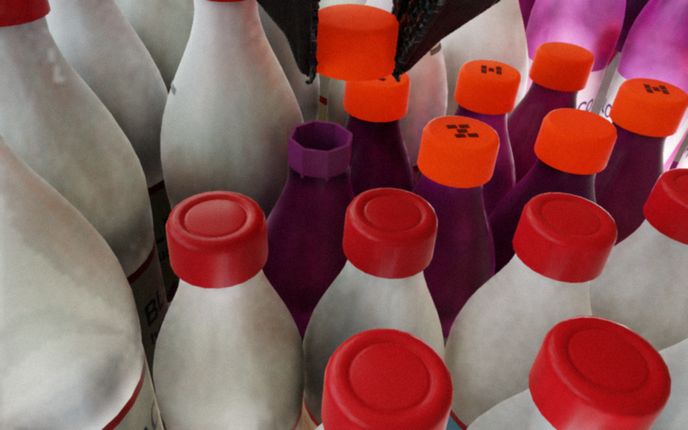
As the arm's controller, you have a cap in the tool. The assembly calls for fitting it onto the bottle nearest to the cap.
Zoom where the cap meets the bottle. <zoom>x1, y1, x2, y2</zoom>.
<zoom>260, 0, 510, 250</zoom>
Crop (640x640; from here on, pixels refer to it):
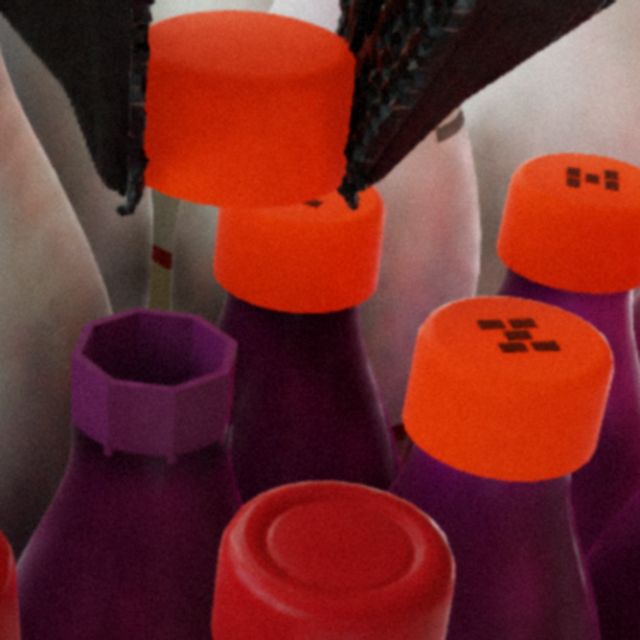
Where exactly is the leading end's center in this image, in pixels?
(236, 160)
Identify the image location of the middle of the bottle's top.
(155, 347)
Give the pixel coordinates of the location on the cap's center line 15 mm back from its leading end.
(243, 48)
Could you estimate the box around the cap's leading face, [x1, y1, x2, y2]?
[124, 118, 349, 208]
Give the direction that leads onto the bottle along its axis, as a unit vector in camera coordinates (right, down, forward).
[-0.06, 0.79, 0.61]
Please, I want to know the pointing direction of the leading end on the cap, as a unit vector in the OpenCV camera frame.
[-0.05, 0.79, 0.61]
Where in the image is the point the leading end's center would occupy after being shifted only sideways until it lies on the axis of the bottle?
(162, 152)
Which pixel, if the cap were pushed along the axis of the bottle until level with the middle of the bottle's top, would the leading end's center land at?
(222, 355)
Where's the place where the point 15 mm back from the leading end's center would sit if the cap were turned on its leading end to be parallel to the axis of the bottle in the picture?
(245, 48)
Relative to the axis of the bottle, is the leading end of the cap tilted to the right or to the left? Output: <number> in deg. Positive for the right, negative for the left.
0.7
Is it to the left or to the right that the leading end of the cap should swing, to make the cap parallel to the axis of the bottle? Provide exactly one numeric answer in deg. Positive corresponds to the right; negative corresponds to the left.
-0.7
